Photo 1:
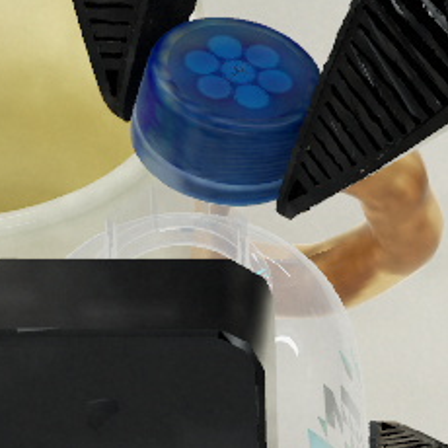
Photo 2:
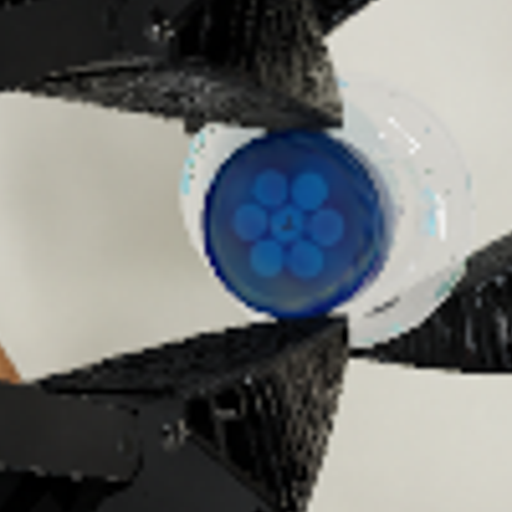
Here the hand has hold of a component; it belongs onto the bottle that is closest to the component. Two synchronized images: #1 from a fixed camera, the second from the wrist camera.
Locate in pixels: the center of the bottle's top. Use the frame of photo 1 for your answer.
(174, 241)
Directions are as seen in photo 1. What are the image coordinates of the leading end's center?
(220, 145)
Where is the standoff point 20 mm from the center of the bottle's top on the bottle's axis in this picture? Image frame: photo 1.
(169, 171)
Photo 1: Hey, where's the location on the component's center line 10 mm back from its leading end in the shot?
(231, 101)
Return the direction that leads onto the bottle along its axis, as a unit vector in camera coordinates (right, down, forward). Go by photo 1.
[0.02, 0.55, 0.83]
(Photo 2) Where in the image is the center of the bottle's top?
(369, 219)
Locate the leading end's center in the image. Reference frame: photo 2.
(307, 223)
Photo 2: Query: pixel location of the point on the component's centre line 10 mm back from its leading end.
(296, 223)
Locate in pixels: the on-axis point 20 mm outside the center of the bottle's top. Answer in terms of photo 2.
(388, 226)
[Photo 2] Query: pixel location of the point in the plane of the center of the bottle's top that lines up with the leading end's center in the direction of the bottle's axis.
(299, 219)
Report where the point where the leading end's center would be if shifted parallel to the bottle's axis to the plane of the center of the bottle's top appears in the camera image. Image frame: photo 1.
(223, 191)
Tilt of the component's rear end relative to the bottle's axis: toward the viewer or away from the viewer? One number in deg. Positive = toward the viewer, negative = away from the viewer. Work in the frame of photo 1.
-12.1
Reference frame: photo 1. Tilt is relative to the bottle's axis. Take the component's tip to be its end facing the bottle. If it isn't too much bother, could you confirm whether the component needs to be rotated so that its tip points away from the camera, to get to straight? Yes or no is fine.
Yes
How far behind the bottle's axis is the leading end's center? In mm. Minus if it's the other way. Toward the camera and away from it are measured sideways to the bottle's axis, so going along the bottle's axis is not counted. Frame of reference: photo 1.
9.8
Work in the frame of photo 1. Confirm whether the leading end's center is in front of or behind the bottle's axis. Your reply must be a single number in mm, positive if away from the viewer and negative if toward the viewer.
9.8
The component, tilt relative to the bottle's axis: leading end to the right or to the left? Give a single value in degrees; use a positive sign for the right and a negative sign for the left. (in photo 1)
-13.4
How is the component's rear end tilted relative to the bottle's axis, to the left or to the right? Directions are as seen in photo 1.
Right
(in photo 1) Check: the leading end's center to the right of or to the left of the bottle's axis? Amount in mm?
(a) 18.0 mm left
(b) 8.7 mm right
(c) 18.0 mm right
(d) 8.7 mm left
b
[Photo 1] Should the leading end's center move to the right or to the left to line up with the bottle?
Left
